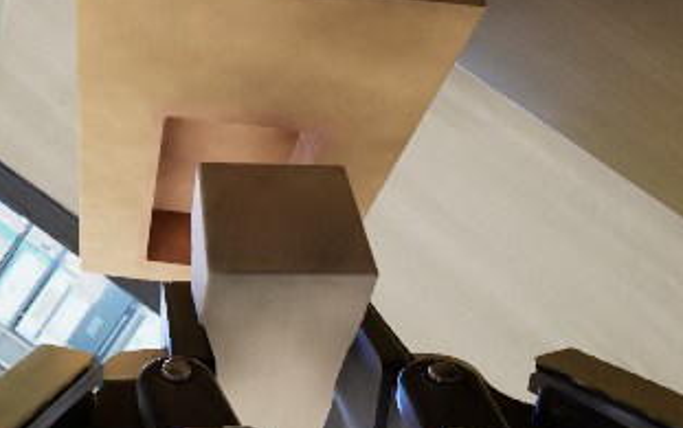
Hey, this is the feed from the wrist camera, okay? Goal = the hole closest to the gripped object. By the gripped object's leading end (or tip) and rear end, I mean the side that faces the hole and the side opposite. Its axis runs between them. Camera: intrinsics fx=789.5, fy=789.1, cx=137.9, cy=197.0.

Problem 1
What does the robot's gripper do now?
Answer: Swing the gripped object's rear end 7.5 deg left and 14.6 deg away from the camera, pivoting on its leading end. Shift the gripped object 7.0 mm left and 9.3 mm away from the camera. Then guide it straight in.

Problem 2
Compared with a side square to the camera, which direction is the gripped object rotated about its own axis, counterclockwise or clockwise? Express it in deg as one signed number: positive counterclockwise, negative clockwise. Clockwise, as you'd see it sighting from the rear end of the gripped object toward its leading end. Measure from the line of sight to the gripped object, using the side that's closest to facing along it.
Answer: -13.9
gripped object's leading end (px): (250, 268)
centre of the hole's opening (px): (222, 206)
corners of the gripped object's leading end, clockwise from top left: (197, 160), (346, 163), (291, 353), (174, 351)
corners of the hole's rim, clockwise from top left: (164, 115), (325, 133), (265, 274), (145, 260)
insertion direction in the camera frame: [0.10, -0.84, 0.54]
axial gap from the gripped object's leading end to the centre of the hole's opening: 21.7 mm
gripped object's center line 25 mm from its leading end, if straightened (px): (247, 377)
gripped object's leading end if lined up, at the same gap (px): (218, 285)
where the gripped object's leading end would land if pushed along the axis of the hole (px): (252, 186)
